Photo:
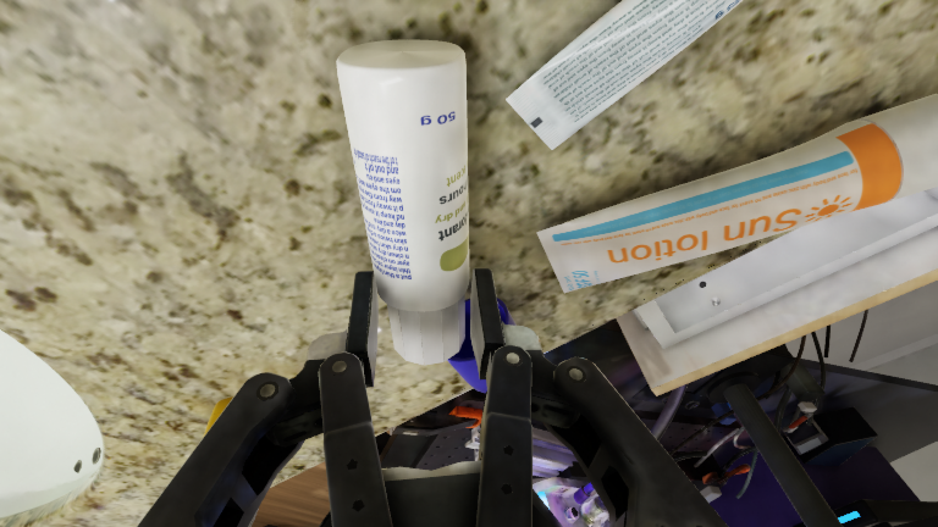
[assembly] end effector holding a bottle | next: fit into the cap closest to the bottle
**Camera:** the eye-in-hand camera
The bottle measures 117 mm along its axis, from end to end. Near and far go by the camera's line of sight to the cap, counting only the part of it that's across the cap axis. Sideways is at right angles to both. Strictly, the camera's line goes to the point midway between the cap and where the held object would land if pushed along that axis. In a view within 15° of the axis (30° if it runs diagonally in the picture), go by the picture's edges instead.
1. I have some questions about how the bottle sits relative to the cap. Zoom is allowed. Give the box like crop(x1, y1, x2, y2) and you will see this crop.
crop(160, 77, 610, 527)
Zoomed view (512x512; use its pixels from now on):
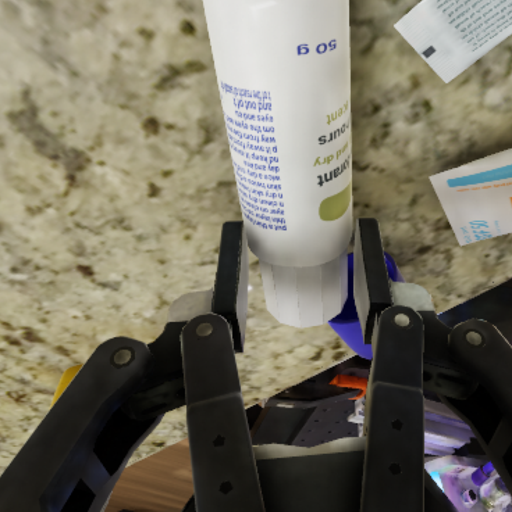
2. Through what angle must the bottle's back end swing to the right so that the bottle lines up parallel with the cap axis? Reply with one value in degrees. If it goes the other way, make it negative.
-23
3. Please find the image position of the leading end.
[306, 294]
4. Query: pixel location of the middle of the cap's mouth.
[355, 284]
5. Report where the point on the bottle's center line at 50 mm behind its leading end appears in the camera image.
[296, 193]
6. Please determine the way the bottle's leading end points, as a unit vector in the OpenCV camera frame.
[0.00, 0.78, 0.62]
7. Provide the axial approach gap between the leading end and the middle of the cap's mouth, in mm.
12 mm
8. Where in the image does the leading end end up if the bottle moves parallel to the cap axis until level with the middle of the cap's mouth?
[319, 310]
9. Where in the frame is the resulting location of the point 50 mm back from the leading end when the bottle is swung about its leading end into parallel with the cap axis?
[236, 211]
